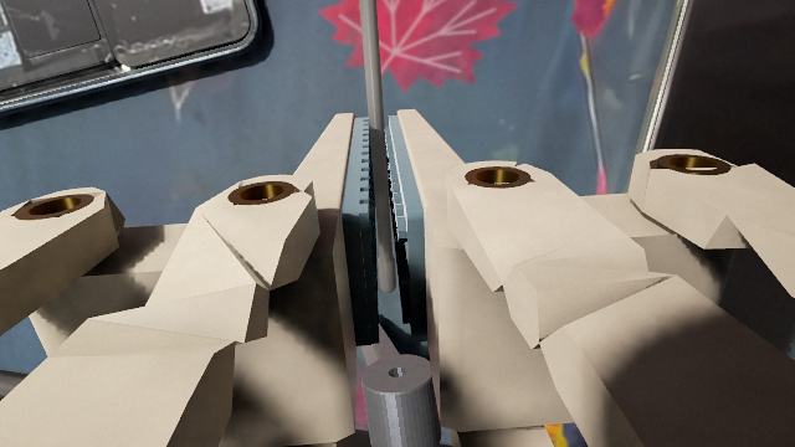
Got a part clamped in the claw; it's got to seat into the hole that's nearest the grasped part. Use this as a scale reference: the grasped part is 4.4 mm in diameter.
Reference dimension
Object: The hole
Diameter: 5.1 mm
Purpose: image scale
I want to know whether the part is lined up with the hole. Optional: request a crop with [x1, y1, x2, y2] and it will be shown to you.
[240, 170, 470, 400]
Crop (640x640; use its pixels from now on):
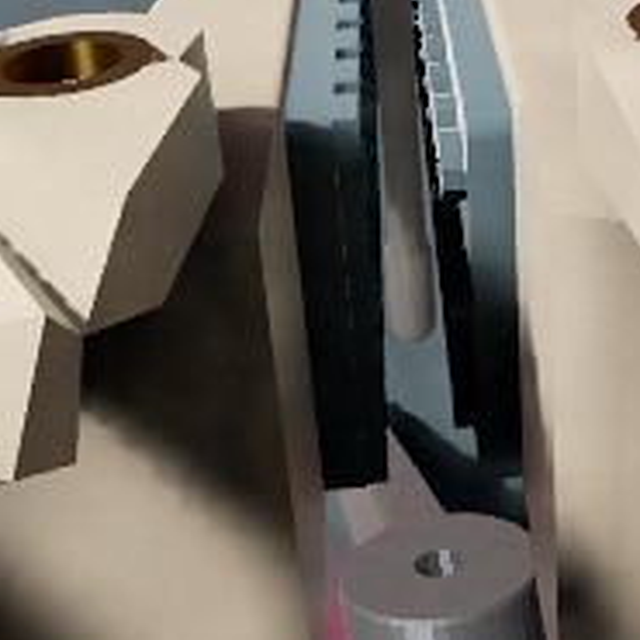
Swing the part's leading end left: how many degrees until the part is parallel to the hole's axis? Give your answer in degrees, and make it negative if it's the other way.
-3
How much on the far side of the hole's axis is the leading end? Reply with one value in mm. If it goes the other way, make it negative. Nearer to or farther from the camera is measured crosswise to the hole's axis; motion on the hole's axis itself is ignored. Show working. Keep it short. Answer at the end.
Leading end at [414, 331], hole at [439, 562]
Gap along the axis ≈ 23.7 mm
Pushed straight in, it lands at [445, 562]
Its miss has a component of 0.5 px closer to the camera
Scale that way ≈ 5.29 px/mm
Offset = 0.5 / 5.29 = 0.1 mm
So: -0.1
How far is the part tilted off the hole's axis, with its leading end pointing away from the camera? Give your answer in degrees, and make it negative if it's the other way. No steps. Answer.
15
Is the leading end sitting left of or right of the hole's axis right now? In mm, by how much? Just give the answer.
right, 0.6 mm
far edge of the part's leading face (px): [413, 318]
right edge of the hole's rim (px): [465, 559]
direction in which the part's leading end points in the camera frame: [0.05, 0.89, 0.45]
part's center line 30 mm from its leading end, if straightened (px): [372, 12]
